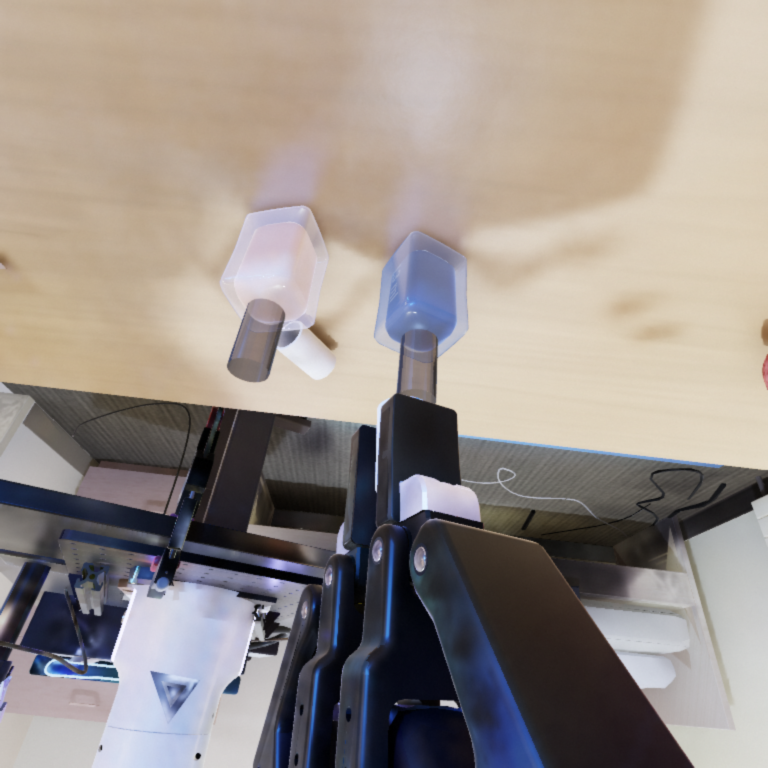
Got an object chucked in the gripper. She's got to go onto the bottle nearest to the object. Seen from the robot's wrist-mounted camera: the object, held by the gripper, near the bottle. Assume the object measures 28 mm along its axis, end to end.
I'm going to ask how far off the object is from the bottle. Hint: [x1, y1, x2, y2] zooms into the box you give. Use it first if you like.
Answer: [350, 350, 450, 450]
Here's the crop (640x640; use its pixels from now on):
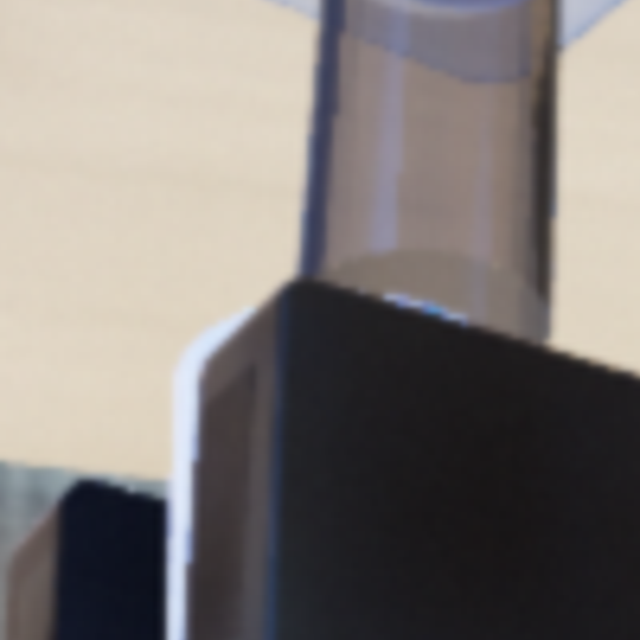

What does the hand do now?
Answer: Swing the object's tail end 3 degrees left, pivoting on its leading end. Shift the object 3.7 mm right. Then slide it straight on.
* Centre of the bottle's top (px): [423, 321]
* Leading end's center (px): [345, 384]
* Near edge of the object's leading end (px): [349, 291]
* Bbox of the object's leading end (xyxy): [174, 291, 516, 469]
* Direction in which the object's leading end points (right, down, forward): [0.03, -0.82, 0.57]
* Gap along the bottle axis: 3.8 mm
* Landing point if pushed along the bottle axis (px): [350, 320]
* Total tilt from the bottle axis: 3 degrees
